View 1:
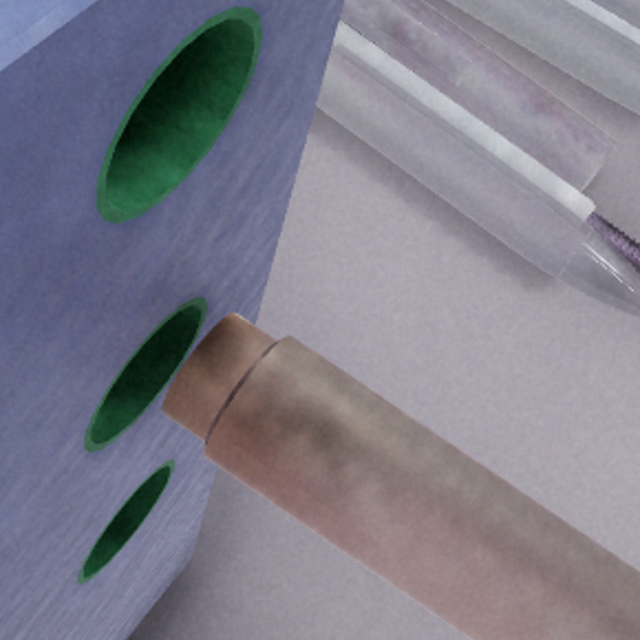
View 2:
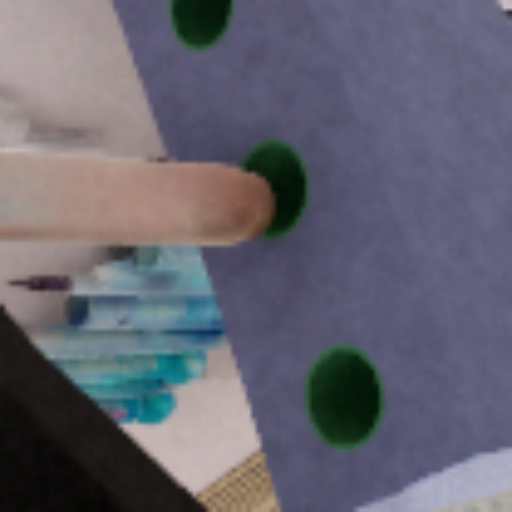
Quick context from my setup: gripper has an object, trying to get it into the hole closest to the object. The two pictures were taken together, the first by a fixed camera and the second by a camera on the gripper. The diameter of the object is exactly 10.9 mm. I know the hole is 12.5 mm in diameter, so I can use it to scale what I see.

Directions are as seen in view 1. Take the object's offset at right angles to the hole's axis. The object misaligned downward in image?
No

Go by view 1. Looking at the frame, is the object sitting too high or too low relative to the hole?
Too high
